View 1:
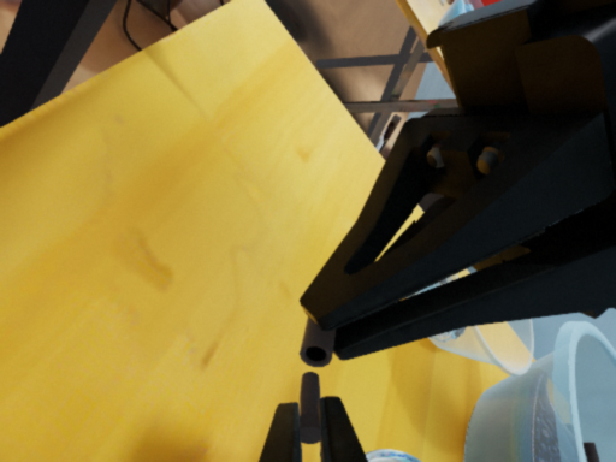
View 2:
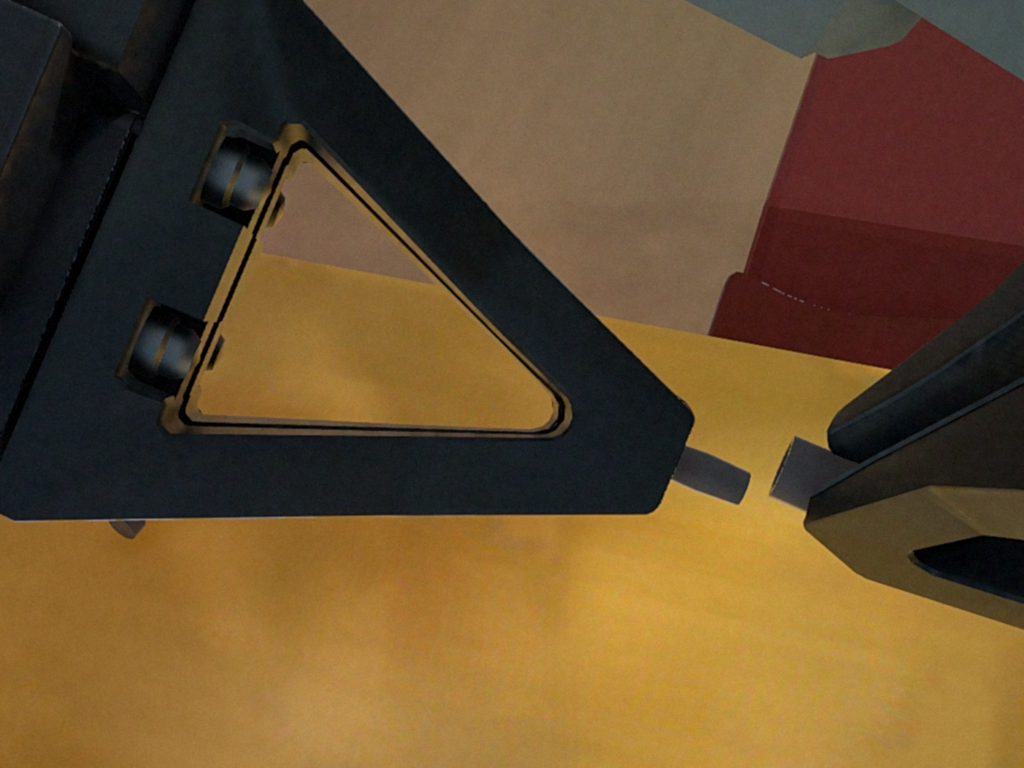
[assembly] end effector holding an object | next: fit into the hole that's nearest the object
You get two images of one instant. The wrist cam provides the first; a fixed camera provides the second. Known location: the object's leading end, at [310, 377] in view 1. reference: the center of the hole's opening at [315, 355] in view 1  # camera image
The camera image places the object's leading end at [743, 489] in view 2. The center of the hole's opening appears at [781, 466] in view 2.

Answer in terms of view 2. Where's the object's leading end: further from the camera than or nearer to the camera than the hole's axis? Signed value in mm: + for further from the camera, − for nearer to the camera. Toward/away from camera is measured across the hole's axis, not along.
+0.9

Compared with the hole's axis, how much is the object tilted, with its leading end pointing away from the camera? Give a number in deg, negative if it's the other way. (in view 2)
+9

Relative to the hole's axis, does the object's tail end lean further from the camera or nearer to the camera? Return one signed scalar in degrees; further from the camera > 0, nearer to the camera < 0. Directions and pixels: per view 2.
-9
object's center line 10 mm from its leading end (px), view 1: [310, 412]
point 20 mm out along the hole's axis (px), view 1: [301, 423]
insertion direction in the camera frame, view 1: [0.18, -0.49, 0.86]
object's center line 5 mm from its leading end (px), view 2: [707, 474]
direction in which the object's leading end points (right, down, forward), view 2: [0.93, 0.37, 0.04]
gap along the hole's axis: 3.3 mm
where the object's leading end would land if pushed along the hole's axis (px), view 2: [767, 499]
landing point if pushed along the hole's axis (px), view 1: [312, 367]

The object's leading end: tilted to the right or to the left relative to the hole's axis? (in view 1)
left

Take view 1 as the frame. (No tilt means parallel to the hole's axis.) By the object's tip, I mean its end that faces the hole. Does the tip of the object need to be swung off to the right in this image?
Yes.
